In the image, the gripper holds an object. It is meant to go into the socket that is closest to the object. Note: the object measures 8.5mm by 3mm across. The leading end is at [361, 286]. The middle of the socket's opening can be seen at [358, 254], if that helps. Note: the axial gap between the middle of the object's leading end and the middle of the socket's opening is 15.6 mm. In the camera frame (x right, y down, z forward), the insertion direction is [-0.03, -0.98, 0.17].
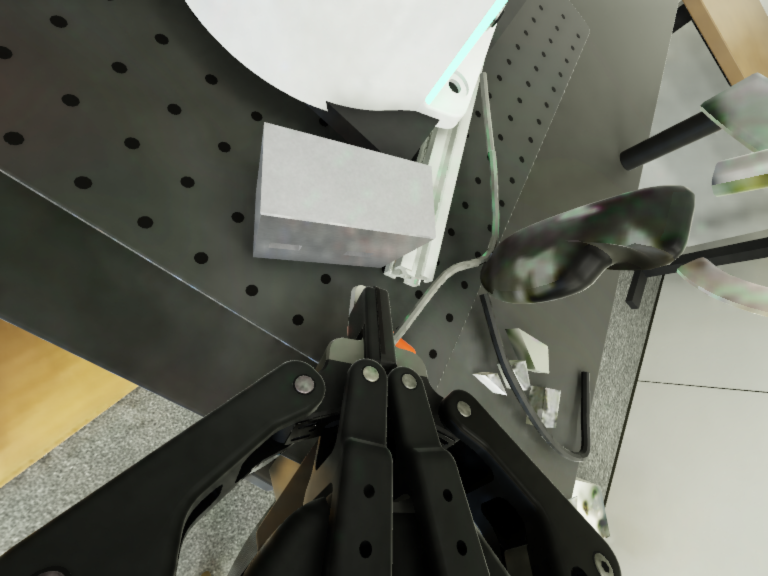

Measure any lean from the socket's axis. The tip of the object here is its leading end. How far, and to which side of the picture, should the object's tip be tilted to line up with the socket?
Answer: 6° to the left

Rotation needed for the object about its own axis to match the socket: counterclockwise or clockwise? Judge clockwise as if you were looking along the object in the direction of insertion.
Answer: counterclockwise

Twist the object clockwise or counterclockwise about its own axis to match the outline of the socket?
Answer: counterclockwise
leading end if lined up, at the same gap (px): [359, 286]
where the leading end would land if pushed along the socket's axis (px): [360, 253]
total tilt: 11°
